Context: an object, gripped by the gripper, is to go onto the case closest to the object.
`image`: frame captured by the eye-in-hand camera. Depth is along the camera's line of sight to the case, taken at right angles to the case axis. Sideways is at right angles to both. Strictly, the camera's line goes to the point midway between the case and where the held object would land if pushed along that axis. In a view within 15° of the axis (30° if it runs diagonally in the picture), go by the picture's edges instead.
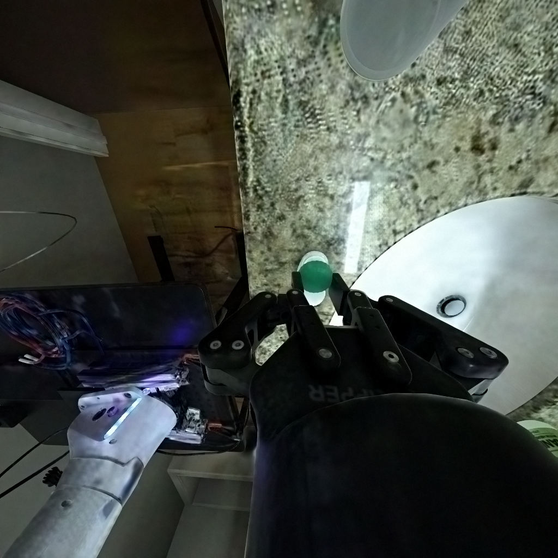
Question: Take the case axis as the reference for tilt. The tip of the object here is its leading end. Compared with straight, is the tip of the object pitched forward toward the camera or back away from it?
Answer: The tip is pitched forward toward the camera.

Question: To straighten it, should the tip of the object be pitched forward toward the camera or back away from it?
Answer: The tip should be pitched back away from the camera.

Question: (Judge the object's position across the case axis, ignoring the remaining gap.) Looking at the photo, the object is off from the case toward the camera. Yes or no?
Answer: Yes

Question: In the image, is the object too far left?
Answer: Yes
